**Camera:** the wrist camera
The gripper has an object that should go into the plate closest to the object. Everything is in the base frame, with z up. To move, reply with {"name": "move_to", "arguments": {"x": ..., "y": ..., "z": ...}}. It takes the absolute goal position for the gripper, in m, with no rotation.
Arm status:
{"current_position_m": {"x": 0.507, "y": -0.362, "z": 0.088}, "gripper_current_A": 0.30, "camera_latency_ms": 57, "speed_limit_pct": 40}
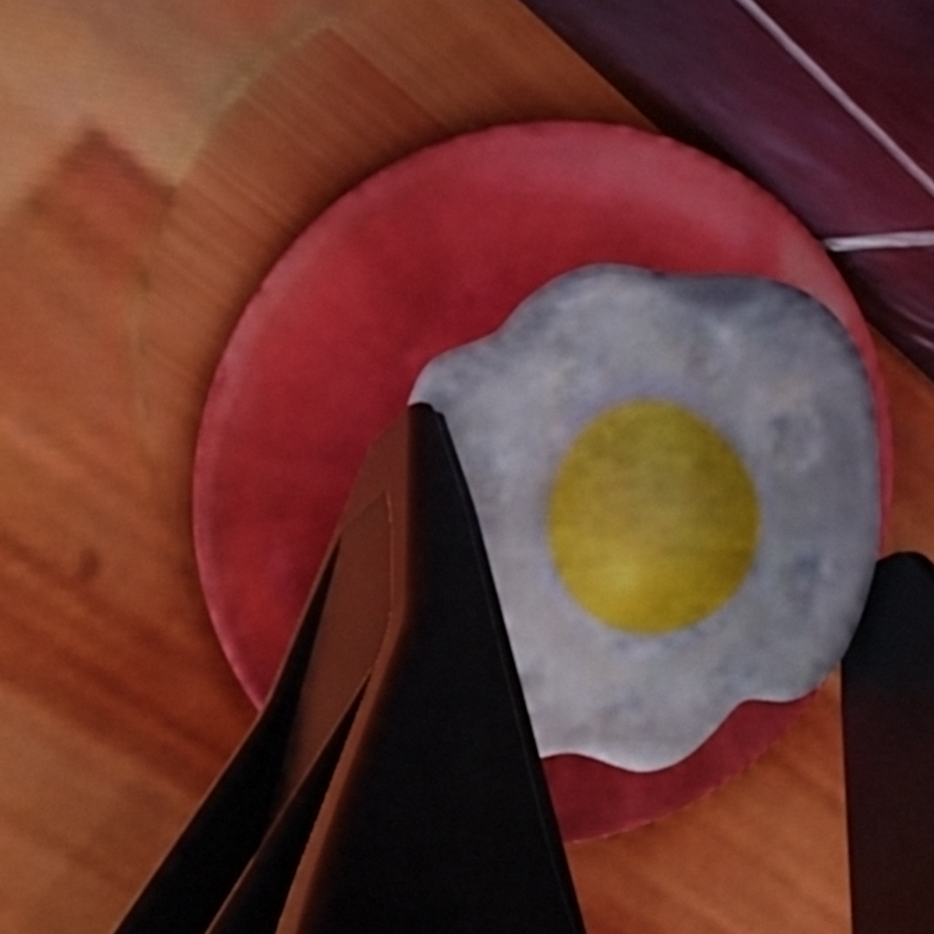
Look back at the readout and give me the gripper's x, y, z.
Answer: {"x": 0.507, "y": -0.362, "z": 0.088}
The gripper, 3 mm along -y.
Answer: {"name": "move_to", "arguments": {"x": 0.507, "y": -0.365, "z": 0.088}}
